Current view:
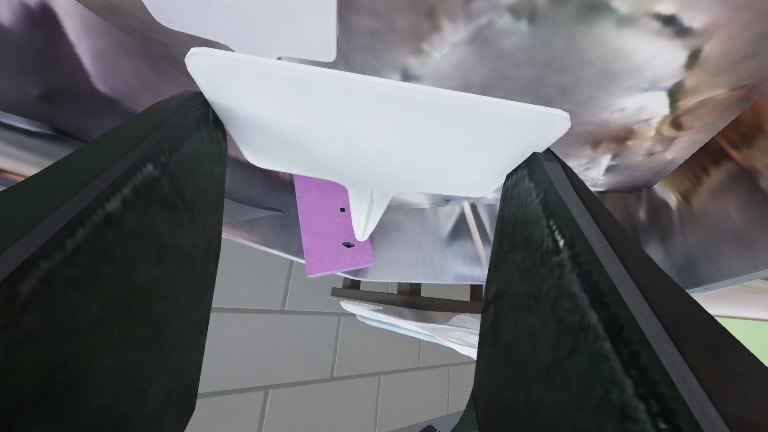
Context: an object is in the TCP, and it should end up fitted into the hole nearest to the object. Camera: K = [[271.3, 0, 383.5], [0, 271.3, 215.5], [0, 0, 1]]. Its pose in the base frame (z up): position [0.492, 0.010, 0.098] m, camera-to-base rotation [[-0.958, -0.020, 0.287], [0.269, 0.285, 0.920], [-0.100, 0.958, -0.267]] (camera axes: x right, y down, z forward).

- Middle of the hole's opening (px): (348, 244)
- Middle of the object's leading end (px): (360, 240)
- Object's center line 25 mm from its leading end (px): (363, 225)
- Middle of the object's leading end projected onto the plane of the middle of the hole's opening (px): (359, 246)

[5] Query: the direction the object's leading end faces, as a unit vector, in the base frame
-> [0.39, 0.92, 0.08]

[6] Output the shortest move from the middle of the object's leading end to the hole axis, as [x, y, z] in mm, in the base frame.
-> [5.7, -2.4, -0.6]

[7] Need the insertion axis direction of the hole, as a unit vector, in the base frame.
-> [0.38, 0.92, 0.00]

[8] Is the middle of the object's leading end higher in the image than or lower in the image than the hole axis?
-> Lower

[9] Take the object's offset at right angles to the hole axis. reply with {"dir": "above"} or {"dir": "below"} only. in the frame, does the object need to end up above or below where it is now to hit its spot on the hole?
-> {"dir": "above"}

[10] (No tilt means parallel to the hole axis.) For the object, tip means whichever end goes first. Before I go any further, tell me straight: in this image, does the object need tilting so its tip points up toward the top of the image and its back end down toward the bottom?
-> Yes

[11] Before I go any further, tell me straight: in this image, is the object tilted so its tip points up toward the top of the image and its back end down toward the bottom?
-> No
